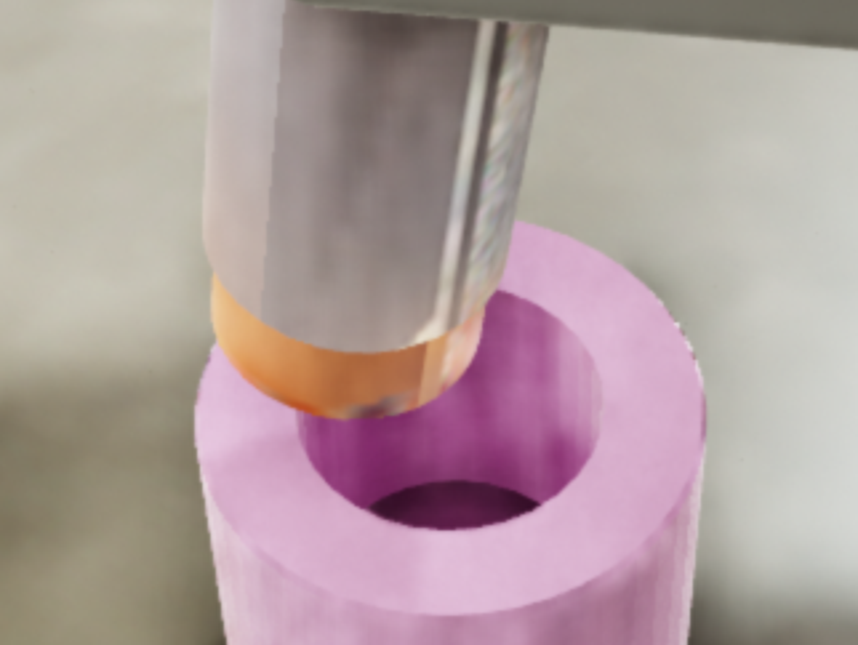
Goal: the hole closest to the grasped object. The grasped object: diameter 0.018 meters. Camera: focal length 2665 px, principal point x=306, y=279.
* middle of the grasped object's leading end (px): x=346, y=317
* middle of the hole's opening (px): x=449, y=402
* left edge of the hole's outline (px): x=294, y=410
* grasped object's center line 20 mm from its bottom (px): x=372, y=87
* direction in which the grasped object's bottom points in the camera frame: [-0.06, 0.64, 0.76]
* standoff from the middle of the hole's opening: 11 mm
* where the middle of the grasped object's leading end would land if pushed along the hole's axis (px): x=354, y=427
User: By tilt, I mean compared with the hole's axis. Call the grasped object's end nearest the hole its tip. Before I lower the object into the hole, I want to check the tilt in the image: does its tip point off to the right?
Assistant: No
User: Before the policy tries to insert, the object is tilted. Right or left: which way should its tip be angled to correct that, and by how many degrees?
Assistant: Right, 7 degrees
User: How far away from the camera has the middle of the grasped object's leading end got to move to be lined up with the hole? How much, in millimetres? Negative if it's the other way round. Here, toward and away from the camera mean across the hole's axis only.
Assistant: 2
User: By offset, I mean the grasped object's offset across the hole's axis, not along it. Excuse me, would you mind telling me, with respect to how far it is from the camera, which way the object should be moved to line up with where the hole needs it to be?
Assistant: Farther from the camera
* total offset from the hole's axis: 6 mm
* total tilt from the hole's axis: 7°
